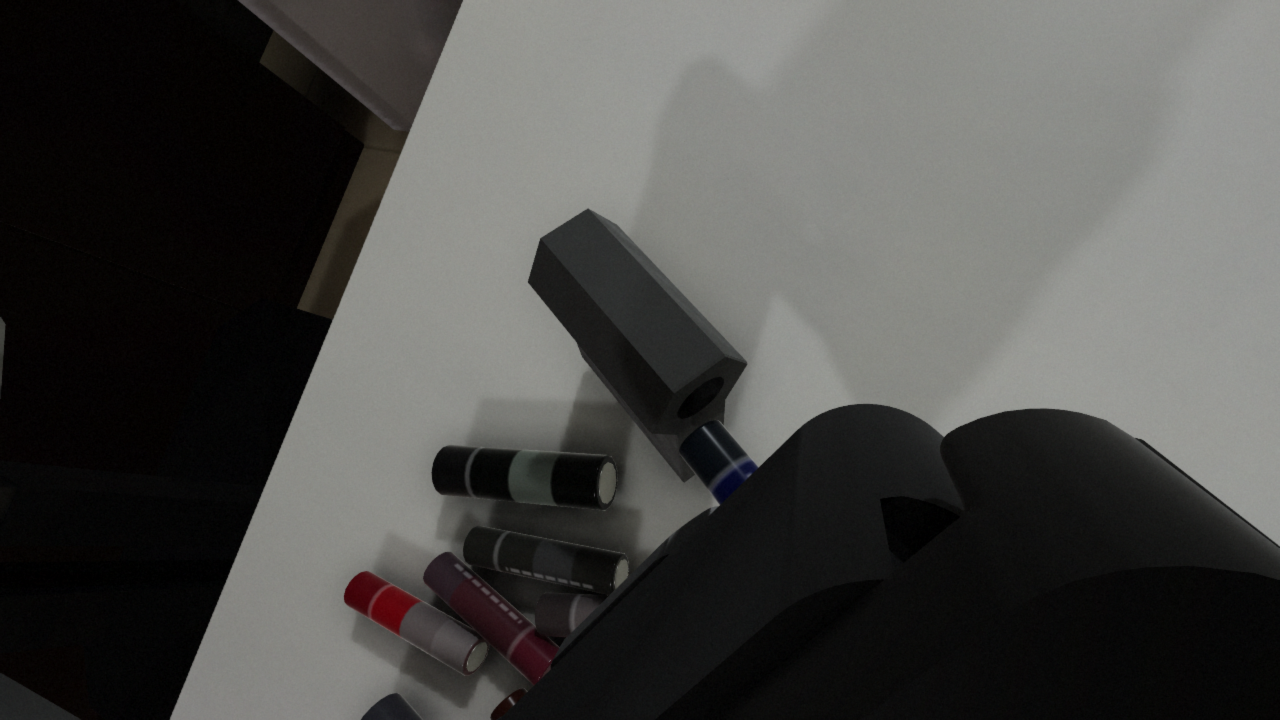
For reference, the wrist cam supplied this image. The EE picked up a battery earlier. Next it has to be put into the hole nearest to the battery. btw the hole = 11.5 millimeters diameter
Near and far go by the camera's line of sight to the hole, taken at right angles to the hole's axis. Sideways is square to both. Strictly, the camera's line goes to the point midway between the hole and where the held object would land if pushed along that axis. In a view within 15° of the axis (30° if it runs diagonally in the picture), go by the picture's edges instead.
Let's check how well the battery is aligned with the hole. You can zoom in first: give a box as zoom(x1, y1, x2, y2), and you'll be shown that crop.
zoom(600, 330, 770, 500)
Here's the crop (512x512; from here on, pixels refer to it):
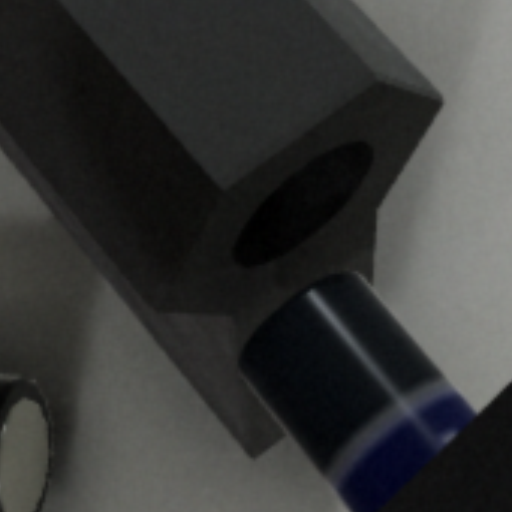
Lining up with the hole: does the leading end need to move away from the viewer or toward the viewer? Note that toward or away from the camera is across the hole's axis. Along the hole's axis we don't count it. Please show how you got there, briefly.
Leading end at (287, 309), hole at (303, 205)
Gap along the axis ≈ 3.1 mm
Pushed straight in, it lands at (258, 274)
Its miss has a component of 23.0 px away from the viewer
Scale that way ≈ 4.95 px/mm
Offset = 23.0 / 4.95 = 4.6 mm
Answer: Toward
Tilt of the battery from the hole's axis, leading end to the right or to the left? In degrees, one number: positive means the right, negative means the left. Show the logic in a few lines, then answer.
Leading end at (287, 309)
10 mm back along its center line: (382, 424)
If it were straight, that would be at (384, 423)
The difference has a component of 2.2 px to the left
At about 15.56 px/mm, that's 2.2 / 15.56 = 0.1 mm
Its back end leans asin(0.1 / 10) = 1° that way, so its leading end points to the right
Answer: 1
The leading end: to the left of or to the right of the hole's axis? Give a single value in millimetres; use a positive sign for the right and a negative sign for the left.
-5.2
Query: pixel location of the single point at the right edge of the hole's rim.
(372, 146)
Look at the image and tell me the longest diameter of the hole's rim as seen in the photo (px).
178 px
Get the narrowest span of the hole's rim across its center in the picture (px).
59 px
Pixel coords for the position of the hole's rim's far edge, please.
(321, 228)
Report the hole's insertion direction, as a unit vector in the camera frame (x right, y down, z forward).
[-0.59, -0.69, 0.42]
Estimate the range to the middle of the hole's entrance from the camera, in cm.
13.7 cm
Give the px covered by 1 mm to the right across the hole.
15.4
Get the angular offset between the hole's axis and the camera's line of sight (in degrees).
71 degrees
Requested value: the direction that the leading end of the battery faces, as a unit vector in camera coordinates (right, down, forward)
[-0.58, -0.70, 0.42]
